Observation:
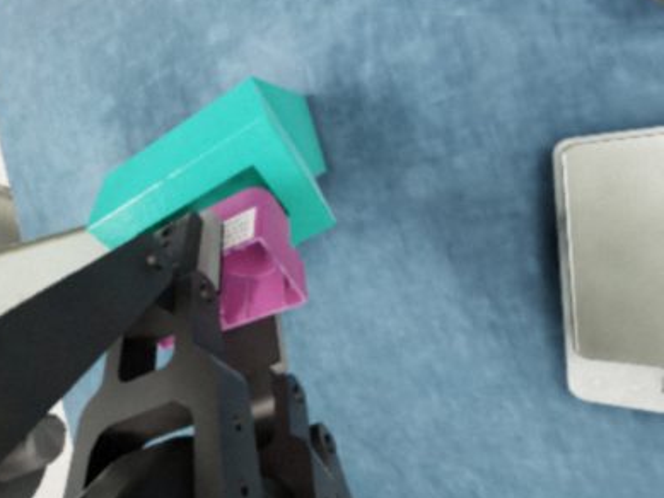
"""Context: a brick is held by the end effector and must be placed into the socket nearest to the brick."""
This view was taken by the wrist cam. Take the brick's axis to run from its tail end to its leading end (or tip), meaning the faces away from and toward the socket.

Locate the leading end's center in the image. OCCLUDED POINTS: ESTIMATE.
(219, 234)
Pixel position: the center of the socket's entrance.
(212, 225)
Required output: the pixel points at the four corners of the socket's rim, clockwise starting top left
(134, 235), (252, 163), (290, 215), (179, 275)
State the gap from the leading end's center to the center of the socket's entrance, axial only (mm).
10.3 mm
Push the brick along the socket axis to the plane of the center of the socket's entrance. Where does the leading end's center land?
(217, 219)
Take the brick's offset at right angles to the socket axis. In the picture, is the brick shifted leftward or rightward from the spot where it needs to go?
It's shifted rightward.
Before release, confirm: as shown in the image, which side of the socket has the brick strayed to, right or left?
Right
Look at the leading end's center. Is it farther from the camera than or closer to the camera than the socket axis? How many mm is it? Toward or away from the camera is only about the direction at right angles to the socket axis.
closer, 3.3 mm
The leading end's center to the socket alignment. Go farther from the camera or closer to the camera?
farther
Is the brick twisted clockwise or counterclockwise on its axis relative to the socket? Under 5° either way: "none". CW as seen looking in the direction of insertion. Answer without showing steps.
none
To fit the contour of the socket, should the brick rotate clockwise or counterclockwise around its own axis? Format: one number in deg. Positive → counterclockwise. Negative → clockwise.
+1
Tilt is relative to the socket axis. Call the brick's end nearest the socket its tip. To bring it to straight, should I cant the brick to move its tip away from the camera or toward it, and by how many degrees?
Tip toward the camera, 4°
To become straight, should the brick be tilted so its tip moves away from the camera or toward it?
It should be tilted so its tip moves toward the camera.
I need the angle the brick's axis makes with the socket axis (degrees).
11°
